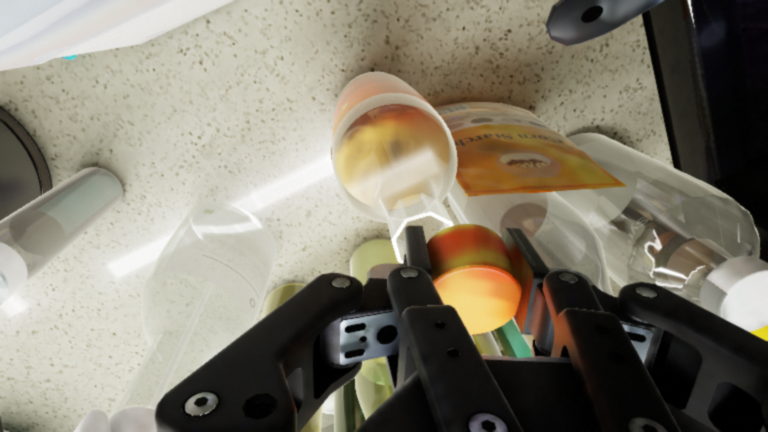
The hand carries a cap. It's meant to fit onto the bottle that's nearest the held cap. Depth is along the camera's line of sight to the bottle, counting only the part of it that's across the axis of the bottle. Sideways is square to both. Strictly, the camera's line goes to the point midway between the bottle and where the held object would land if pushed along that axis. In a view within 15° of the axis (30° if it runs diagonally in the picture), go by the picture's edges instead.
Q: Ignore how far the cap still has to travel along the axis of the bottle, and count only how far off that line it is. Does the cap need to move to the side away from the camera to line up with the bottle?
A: No

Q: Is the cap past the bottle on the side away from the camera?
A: Yes

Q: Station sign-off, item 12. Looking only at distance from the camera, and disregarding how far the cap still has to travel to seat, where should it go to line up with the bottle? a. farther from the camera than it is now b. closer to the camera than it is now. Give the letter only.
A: b

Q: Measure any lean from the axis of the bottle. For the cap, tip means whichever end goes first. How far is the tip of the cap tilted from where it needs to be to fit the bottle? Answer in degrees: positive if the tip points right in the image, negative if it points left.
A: +10°

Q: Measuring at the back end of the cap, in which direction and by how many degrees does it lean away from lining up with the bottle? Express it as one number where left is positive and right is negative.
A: +10°

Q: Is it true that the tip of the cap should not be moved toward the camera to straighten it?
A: Yes

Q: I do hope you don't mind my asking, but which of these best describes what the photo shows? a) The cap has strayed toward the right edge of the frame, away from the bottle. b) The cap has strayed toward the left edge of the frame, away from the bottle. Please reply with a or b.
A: a

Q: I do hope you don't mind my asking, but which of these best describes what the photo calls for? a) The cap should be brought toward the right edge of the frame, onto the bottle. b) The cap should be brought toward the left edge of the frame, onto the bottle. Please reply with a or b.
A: b
